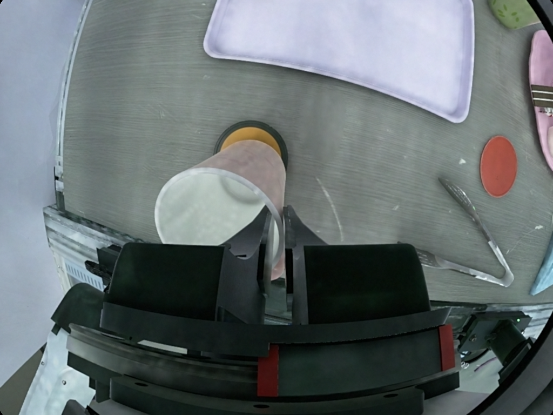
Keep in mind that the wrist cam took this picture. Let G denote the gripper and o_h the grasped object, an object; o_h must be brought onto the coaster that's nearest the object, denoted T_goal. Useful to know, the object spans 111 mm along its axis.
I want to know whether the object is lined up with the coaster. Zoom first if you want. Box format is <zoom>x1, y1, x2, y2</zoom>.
<zoom>180, 40, 390, 250</zoom>
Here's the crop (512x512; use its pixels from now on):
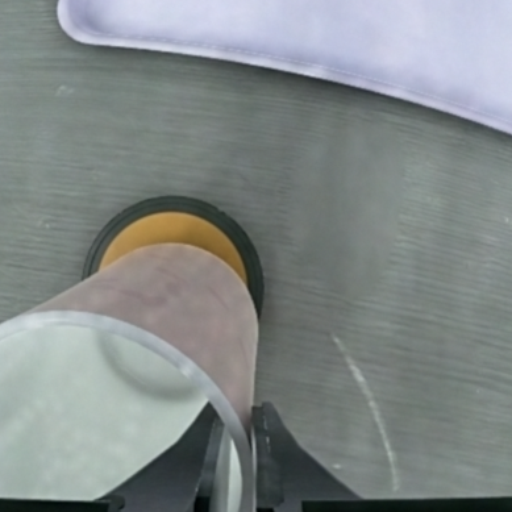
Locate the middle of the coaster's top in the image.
(169, 289)
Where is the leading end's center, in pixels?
(174, 322)
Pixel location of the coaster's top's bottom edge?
(171, 382)
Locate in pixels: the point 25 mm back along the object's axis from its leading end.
(161, 344)
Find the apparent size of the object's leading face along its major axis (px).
161
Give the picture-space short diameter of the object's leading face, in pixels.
148
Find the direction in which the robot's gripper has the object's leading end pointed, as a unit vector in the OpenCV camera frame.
[0.11, -0.47, 0.87]
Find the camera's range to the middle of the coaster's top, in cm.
25.6 cm
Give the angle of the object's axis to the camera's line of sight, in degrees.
23
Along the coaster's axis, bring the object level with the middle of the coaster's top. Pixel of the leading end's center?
(183, 317)
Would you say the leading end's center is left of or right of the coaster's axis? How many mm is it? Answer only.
6.1 mm right
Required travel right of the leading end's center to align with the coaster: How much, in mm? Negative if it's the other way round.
-6.1
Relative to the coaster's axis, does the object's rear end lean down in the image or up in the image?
Down
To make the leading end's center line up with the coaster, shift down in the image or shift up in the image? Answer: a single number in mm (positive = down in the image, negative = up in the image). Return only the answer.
-12.3
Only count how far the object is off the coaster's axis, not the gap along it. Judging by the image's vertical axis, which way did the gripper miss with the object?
Down
